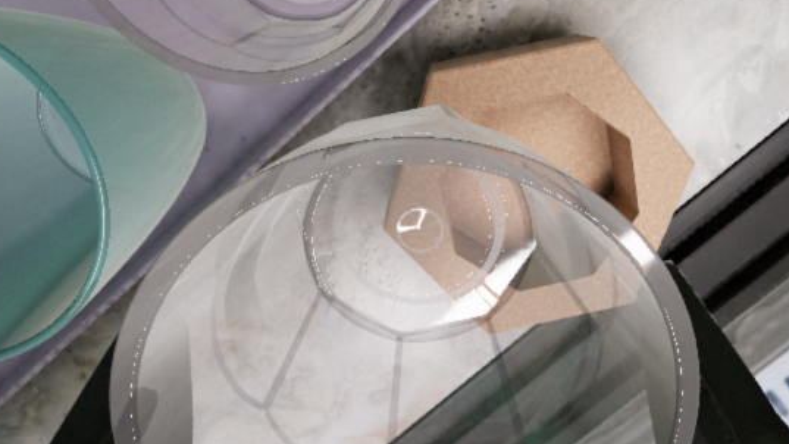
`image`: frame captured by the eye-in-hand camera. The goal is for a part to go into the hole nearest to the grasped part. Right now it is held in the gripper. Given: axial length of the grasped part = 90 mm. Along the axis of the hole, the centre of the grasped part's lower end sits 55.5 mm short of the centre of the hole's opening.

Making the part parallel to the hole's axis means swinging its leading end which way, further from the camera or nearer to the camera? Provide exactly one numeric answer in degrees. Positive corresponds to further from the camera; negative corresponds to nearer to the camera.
1
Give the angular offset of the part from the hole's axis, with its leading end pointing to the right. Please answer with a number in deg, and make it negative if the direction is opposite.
0
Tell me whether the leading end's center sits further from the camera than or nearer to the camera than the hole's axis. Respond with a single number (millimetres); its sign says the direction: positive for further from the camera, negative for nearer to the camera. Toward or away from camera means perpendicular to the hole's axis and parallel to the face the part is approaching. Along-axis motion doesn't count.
-20.6
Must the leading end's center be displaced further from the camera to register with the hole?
Yes
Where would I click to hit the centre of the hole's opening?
[541, 196]
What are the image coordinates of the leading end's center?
[420, 225]
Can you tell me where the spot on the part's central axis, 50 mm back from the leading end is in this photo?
[420, 305]
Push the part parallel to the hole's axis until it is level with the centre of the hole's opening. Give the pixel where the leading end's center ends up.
[420, 176]
